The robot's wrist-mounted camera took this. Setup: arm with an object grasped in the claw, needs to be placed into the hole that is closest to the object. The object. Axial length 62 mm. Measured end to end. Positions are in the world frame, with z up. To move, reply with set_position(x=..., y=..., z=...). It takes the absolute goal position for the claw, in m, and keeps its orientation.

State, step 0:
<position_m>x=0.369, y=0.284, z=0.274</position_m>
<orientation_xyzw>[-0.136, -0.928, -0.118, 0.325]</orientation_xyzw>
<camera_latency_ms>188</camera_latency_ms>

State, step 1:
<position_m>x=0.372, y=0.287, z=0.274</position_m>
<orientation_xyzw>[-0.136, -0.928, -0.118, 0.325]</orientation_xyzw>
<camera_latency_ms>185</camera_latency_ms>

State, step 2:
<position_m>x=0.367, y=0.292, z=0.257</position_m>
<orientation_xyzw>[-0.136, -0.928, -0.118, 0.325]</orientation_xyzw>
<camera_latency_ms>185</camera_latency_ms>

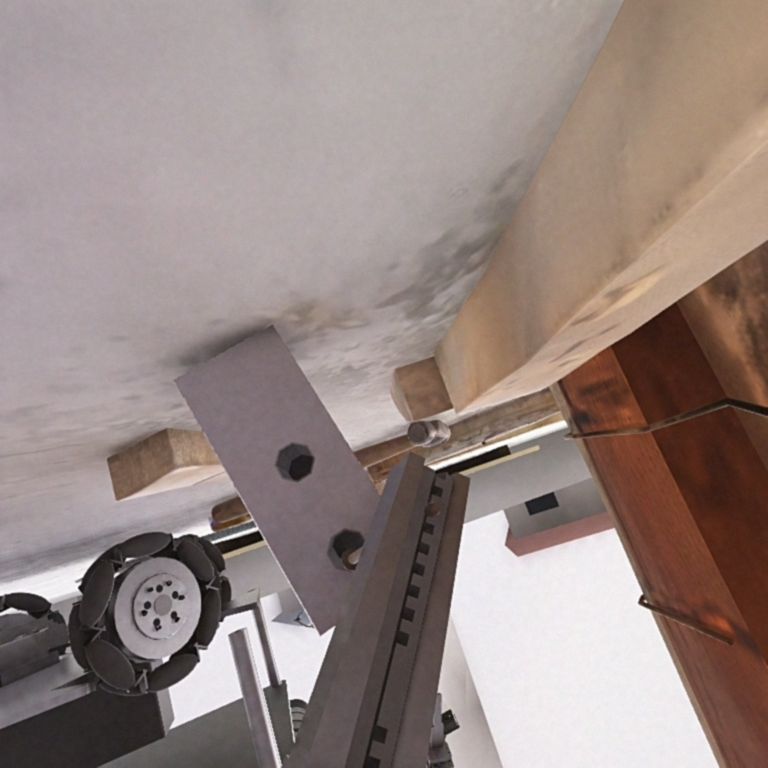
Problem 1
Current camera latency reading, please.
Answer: 185 ms

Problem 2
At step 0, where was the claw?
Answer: x=0.369, y=0.284, z=0.274
